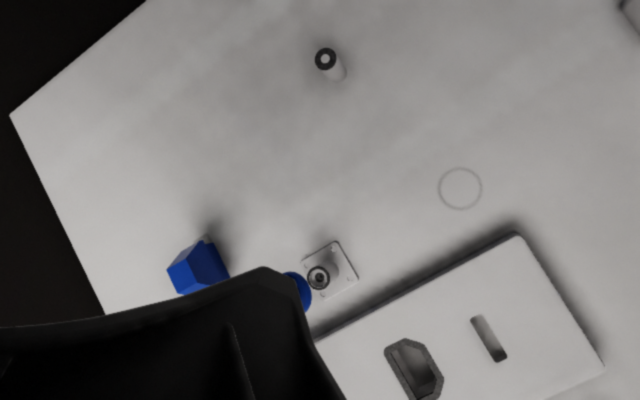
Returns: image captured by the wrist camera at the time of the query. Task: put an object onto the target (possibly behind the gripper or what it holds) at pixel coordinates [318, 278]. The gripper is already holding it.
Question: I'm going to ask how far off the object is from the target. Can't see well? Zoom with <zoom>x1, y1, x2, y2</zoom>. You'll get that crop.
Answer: <zoom>250, 250, 350, 350</zoom>
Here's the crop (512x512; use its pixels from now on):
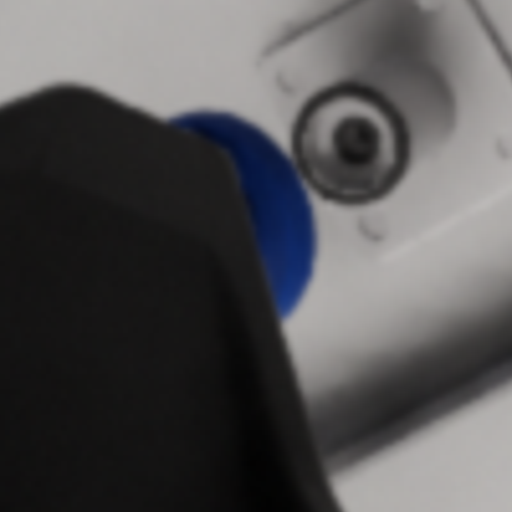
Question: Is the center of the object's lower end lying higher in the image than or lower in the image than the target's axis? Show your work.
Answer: Leading end at [221, 223], target at [348, 146]
Gap along the axis ≈ 13.5 mm
Pushed straight on, it lands at [284, 182]
Its miss has a component of 39.6 px toward the bottom of the picture
Scale that way ≈ 14.55 px/mm
Offset = 39.6 / 14.55 = 2.7 mm
Final answer: lower
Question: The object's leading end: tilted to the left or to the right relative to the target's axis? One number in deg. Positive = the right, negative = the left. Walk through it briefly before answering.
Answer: Leading end at [221, 223]
10 mm back along its center line: [128, 263]
If it were straight, that would be at [167, 258]
The difference has a component of 41.7 px to the left
At about 15.95 px/mm, that's 41.7 / 15.95 = 2.6 mm
Its tail end leans asin(2.6 / 10) = 15° that way, so its leading end points to the right
Final answer: 15
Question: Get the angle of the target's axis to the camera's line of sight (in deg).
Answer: 18 degrees
